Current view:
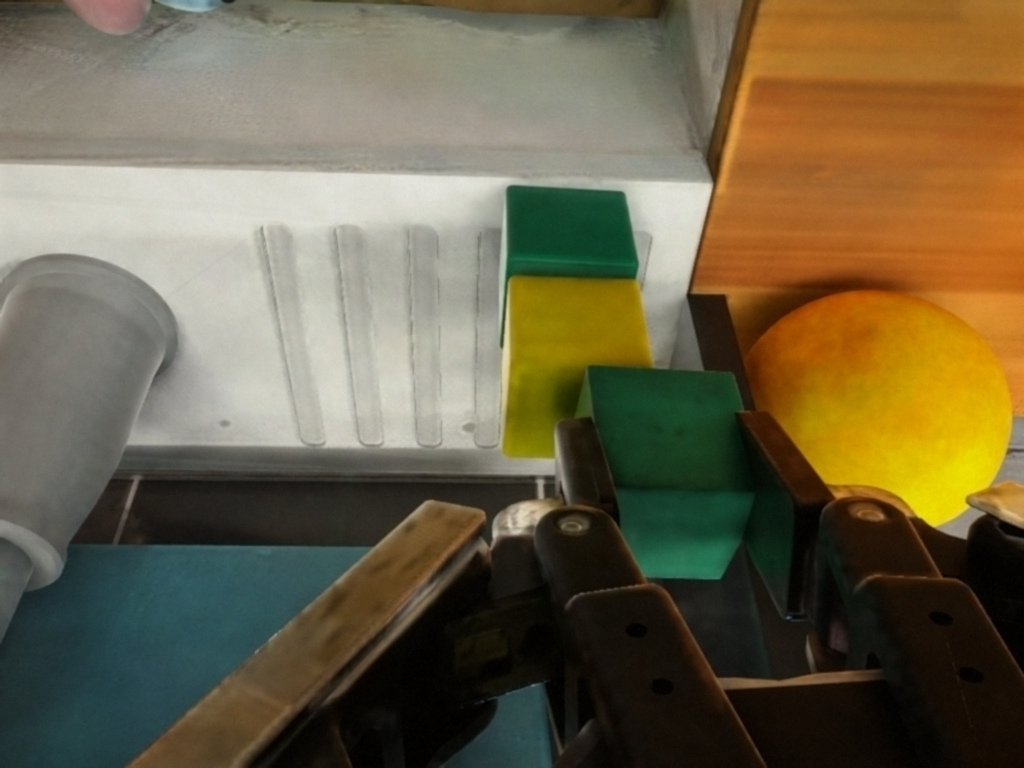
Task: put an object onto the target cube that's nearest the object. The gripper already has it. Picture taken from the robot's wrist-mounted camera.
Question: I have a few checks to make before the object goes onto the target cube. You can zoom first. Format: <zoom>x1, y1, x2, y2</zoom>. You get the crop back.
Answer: <zoom>350, 180, 820, 650</zoom>
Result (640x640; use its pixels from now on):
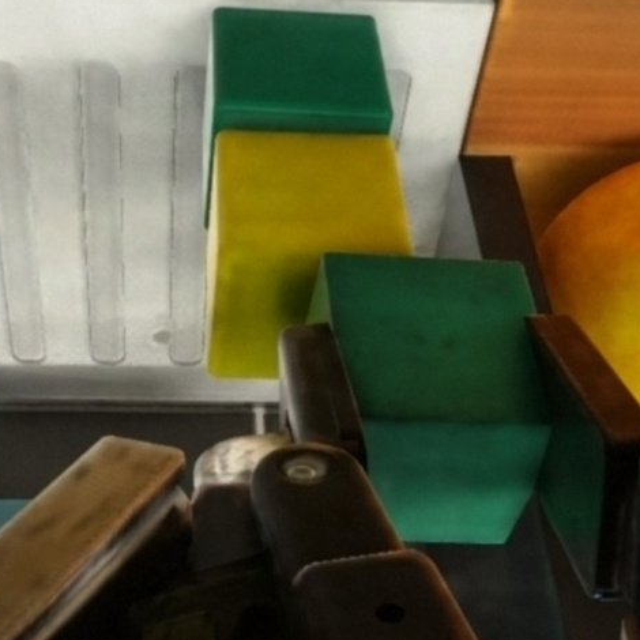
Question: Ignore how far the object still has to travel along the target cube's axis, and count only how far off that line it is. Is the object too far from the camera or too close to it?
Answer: Too close to the camera, by 1.1 mm.
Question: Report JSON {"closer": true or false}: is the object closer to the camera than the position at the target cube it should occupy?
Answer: {"closer": true}
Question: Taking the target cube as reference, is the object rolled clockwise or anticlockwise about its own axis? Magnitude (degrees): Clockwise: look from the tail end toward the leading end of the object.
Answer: 3° clockwise
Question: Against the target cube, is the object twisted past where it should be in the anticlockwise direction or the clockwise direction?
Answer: clockwise
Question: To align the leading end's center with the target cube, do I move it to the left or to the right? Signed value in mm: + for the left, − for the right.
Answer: 14.5
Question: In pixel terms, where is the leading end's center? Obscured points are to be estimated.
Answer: [401, 322]
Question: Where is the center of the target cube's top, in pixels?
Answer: [305, 325]
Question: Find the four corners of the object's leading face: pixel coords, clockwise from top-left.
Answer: [323, 249], [522, 260], [469, 385], [290, 378]
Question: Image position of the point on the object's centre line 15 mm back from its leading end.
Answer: [415, 401]
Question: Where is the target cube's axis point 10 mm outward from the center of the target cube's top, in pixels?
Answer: [310, 375]
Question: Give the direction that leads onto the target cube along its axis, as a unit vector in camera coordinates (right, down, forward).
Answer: [-0.02, -0.73, 0.68]
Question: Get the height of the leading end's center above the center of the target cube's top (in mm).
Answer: 2.6
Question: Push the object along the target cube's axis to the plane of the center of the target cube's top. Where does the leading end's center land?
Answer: [399, 309]
